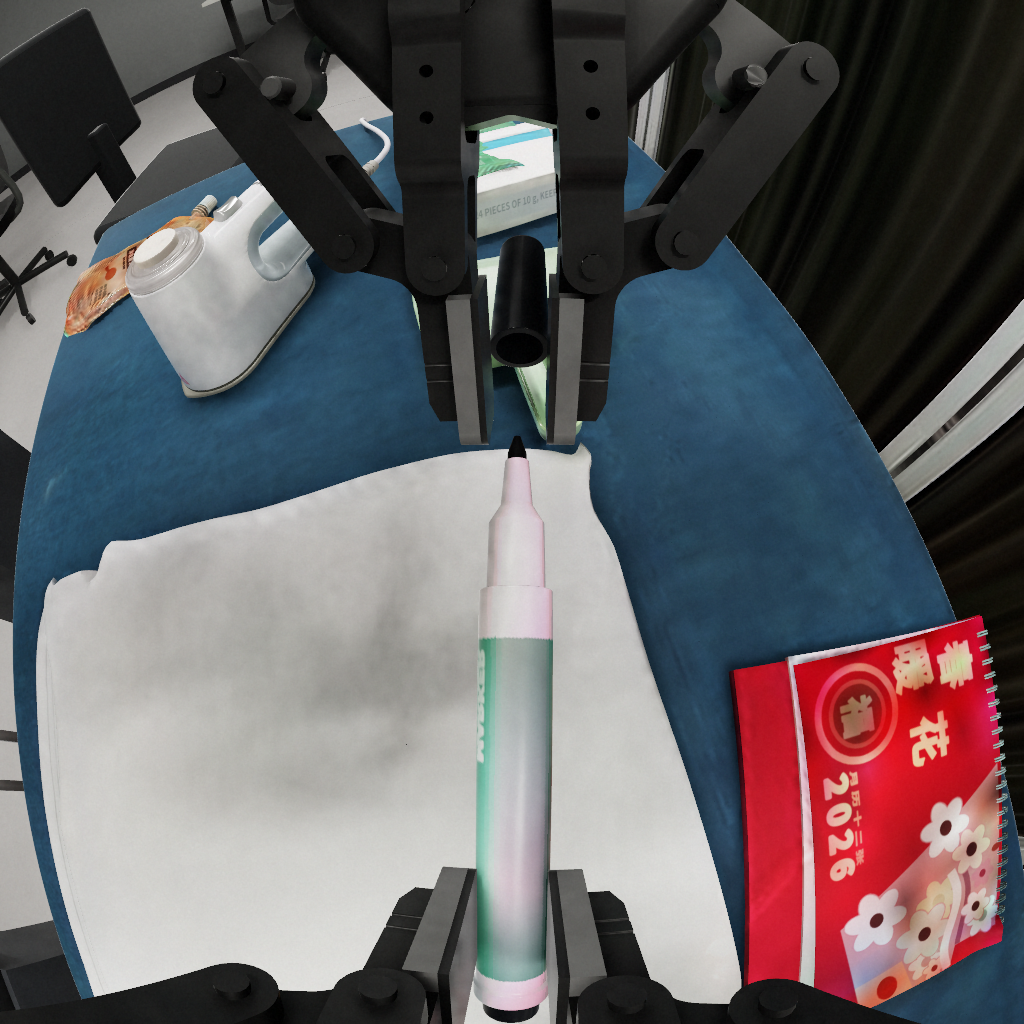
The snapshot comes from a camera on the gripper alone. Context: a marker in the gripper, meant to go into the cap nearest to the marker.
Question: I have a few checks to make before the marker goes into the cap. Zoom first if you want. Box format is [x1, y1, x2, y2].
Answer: [370, 290, 690, 610]
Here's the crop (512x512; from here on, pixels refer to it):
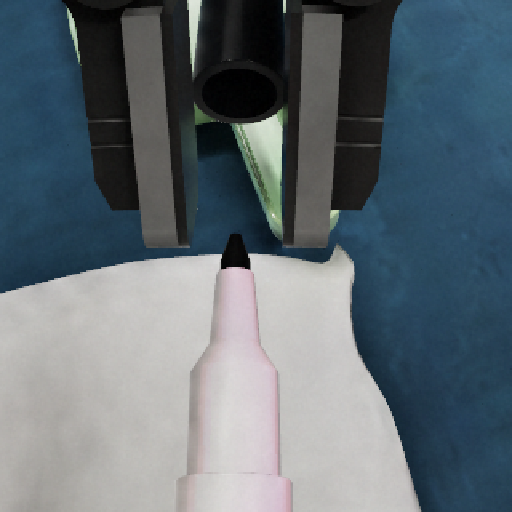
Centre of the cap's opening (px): [239, 94]
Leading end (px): [235, 235]
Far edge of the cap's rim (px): [238, 118]
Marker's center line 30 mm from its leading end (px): [233, 449]
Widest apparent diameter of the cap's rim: 75 px
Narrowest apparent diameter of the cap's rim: 50 px
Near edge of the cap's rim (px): [240, 68]
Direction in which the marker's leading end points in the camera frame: [0.01, -0.95, 0.30]
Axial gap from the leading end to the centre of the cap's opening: 31.1 mm
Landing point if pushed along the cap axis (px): [240, 72]
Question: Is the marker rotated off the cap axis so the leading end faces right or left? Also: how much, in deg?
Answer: Left, 1°
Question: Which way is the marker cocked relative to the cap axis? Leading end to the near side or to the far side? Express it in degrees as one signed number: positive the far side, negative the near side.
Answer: -7
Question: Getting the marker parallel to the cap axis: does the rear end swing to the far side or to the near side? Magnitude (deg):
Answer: Near side, 7°
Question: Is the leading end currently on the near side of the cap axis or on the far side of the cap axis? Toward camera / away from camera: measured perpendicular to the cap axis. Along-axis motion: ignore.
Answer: Near side
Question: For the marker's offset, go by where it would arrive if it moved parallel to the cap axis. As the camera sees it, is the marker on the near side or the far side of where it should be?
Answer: the near side
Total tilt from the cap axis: 7°
